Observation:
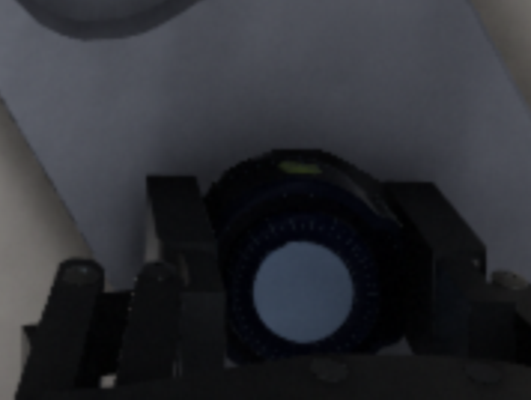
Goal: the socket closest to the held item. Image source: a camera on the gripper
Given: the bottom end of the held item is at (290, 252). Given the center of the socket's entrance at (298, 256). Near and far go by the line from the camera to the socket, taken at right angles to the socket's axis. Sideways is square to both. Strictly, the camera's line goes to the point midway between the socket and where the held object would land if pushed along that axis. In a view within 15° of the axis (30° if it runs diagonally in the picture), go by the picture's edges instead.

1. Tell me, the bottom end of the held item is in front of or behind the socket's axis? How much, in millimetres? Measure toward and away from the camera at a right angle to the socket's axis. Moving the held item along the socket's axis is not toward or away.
in front, 3 mm
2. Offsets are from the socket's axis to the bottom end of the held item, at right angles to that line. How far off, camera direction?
3 mm too close to the camera.
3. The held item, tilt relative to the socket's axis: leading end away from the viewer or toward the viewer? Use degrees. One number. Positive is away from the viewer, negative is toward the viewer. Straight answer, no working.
7.5
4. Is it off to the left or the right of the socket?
left
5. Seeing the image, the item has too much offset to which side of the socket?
The left
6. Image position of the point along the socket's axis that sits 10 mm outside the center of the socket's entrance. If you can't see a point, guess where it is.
(314, 297)
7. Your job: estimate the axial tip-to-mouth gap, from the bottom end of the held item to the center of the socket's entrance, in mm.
3 mm
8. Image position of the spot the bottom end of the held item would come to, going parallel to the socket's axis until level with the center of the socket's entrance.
(285, 239)
